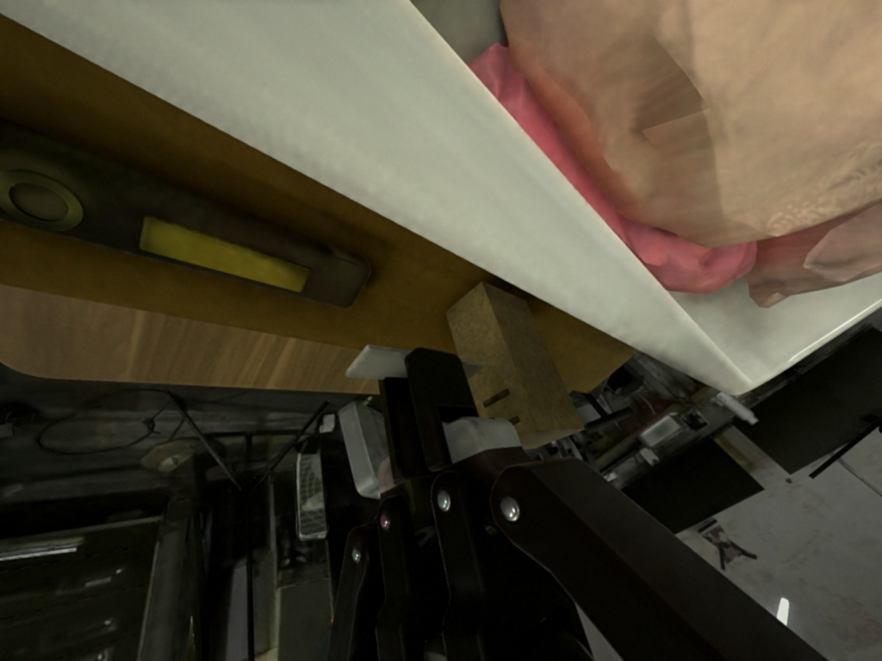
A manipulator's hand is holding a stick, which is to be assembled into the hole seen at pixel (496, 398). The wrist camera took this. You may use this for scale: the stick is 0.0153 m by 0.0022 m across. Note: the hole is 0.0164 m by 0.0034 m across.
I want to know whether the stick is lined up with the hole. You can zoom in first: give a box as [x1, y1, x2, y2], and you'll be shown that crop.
[360, 250, 600, 490]
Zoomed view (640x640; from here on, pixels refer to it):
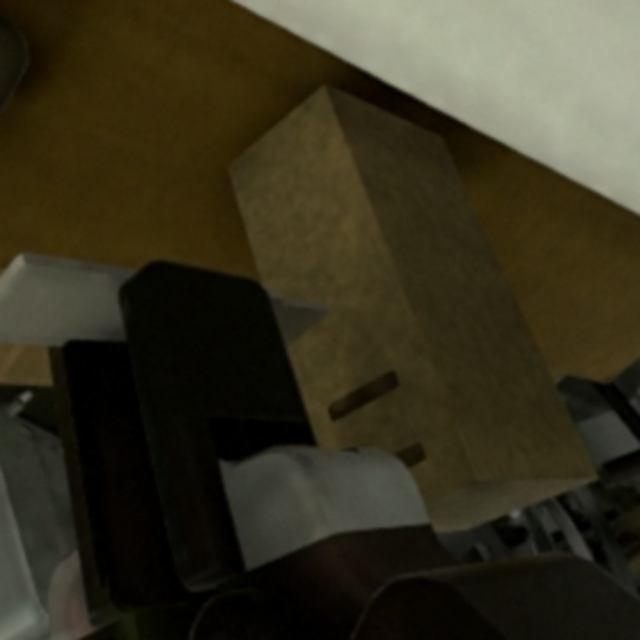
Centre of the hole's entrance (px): (362, 396)
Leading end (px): (304, 328)
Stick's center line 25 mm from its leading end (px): (188, 316)
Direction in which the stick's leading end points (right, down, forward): [0.72, 0.16, 0.67]
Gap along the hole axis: 21.0 mm
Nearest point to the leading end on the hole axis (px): (281, 389)
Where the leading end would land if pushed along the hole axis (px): (383, 341)
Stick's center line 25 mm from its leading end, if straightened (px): (186, 309)

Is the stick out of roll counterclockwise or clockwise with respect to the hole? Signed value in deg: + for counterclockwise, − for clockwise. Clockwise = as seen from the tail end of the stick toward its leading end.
7

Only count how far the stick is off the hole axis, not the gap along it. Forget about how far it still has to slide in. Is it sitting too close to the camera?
Yes

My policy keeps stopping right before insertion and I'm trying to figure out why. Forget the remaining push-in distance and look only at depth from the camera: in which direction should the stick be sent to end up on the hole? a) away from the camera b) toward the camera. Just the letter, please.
a

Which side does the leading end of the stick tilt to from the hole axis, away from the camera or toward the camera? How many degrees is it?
1° away

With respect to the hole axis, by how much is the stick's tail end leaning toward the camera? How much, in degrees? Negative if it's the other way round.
1

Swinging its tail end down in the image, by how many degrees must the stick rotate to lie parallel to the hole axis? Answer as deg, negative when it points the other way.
-2

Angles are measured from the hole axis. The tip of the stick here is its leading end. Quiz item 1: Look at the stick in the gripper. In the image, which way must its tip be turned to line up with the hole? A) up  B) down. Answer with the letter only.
B

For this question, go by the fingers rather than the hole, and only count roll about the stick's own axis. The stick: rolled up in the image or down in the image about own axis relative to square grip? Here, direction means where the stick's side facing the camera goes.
Up
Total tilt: 3°
